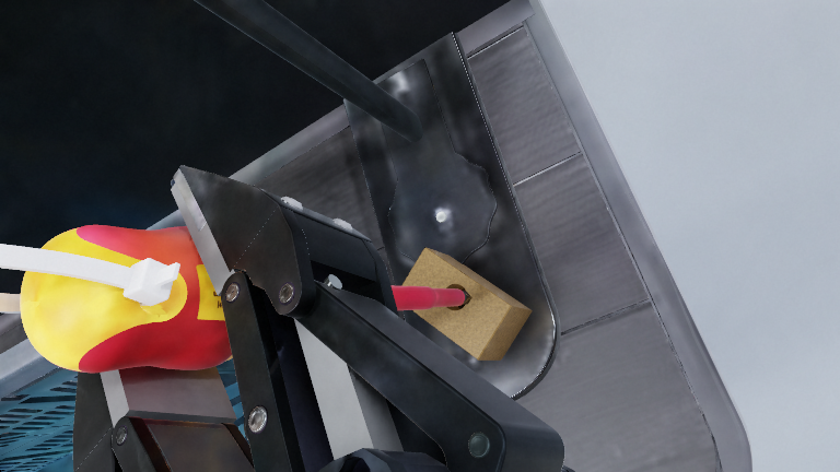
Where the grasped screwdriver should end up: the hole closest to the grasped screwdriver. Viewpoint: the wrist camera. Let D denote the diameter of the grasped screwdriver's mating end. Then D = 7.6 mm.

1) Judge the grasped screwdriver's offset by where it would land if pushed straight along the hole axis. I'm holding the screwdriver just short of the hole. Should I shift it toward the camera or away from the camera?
I should shift it away from the camera.
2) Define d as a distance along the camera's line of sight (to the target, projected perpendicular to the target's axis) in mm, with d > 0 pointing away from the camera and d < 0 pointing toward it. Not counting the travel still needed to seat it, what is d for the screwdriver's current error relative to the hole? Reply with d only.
-8
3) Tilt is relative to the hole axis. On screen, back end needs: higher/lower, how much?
Higher, 5.2°
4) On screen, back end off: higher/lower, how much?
Lower, 5.2°
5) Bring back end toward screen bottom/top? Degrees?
Toward screen top, 5.2°
